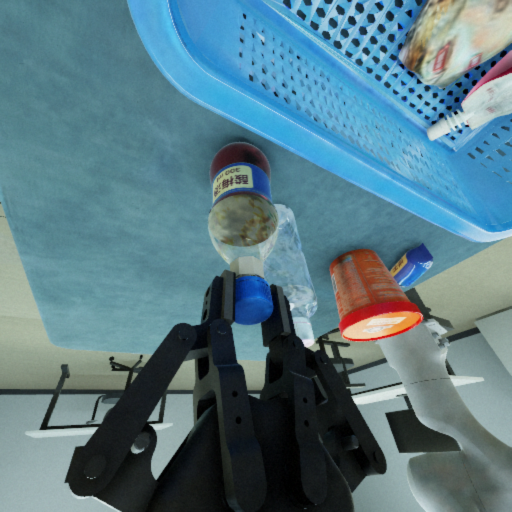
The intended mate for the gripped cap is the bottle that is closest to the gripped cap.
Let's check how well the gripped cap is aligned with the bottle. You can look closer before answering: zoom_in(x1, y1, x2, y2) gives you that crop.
zoom_in(210, 250, 310, 350)
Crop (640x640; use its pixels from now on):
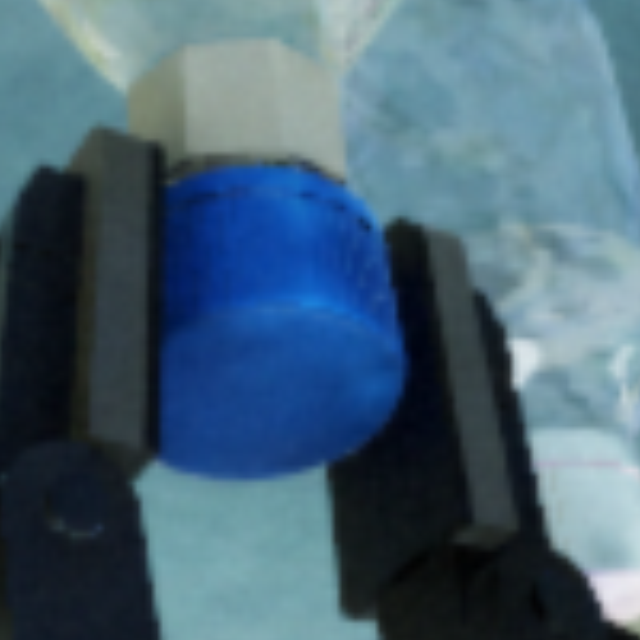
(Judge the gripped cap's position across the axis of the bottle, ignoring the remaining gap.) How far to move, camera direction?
2.1 mm toward the camera.
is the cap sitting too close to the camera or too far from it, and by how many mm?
too far from the camera, 2.1 mm
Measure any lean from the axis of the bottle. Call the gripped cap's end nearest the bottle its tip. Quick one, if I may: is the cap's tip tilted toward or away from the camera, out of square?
Away
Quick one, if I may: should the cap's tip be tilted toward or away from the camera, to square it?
Toward
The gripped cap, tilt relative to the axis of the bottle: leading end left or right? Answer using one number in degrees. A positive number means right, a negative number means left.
-2
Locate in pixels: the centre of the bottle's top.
(240, 212)
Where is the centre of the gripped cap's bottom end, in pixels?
(244, 264)
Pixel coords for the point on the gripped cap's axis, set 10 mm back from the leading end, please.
(252, 338)
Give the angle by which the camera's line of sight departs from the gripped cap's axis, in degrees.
49°
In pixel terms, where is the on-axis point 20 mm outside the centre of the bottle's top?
(252, 381)
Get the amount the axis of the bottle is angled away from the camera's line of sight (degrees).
58°
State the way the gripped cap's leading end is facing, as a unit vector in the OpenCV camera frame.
[-0.11, -0.64, 0.76]
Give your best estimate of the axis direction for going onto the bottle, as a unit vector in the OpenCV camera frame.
[-0.08, -0.78, 0.62]
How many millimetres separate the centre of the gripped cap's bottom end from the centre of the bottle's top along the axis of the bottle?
5.3 mm
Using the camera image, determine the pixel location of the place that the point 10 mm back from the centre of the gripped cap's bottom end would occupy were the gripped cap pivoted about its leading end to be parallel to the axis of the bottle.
(249, 348)
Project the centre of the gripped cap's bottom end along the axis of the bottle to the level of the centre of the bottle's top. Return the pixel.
(241, 222)
